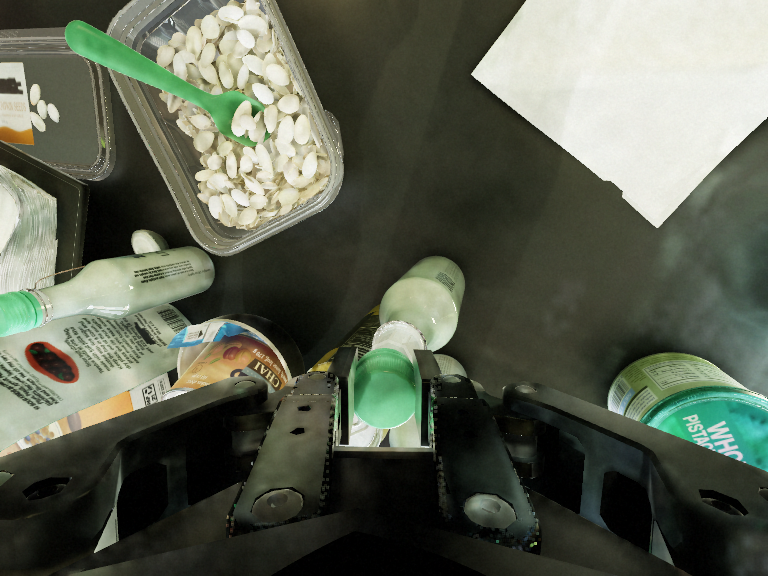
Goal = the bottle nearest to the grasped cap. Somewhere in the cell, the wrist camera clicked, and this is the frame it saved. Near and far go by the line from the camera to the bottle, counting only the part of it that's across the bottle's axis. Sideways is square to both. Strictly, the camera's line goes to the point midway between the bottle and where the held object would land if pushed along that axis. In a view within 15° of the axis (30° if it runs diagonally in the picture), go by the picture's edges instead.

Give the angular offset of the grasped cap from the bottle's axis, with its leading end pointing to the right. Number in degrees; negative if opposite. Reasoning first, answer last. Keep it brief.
Leading end at (384, 375)
10 mm back along its center line: (384, 388)
If it were straight, that would be at (378, 387)
The difference has a component of 6.1 px to the right
At about 2.63 px/mm, that's 6.1 / 2.63 = 2.3 mm
Its tail end leans asin(2.3 / 10) = 13° that way, so its leading end points to the left
So: -13
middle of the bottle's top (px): (390, 362)
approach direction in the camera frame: [0.26, -0.23, 0.94]
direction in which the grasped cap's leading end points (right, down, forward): [0.01, -0.26, 0.97]
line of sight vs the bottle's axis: 29°
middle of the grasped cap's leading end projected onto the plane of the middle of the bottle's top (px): (390, 365)
